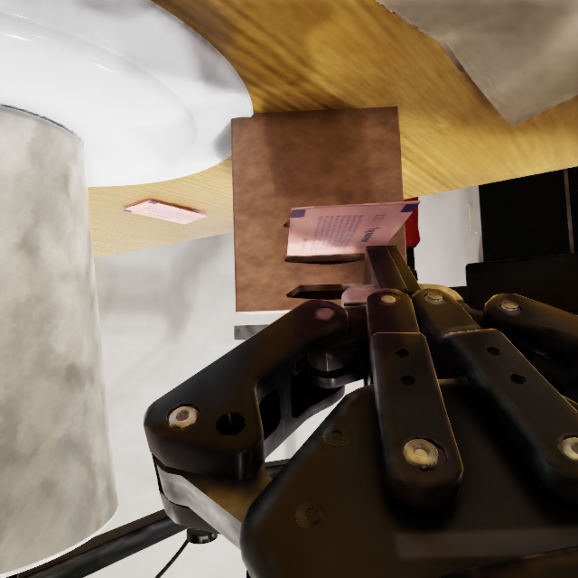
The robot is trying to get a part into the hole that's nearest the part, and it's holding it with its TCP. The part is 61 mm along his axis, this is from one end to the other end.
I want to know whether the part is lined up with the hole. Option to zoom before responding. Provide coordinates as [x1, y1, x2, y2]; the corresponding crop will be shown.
[230, 170, 440, 380]
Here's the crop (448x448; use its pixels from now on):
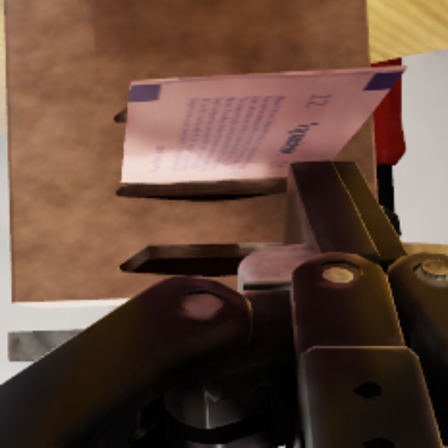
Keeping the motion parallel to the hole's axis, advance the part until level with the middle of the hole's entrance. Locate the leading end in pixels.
(218, 184)
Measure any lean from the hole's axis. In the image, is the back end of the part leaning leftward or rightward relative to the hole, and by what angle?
Rightward, 2°
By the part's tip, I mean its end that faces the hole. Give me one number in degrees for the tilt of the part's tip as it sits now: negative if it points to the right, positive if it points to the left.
+2°
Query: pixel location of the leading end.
(220, 179)
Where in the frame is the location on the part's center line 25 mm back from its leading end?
(236, 146)
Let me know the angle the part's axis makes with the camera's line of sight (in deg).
13
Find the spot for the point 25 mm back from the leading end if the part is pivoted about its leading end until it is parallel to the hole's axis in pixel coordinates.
(232, 154)
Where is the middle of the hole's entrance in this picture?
(220, 184)
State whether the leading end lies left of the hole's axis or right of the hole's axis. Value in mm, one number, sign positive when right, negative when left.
0
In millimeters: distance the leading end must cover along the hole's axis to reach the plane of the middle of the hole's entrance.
Can't tell exactly when looking along the axis: about 1 to 20 mm. A look from the side would help.
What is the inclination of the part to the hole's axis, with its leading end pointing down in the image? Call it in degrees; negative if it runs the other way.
3
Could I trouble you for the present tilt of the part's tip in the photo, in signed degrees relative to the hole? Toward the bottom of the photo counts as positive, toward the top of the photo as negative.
+3°
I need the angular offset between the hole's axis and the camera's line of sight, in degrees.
9
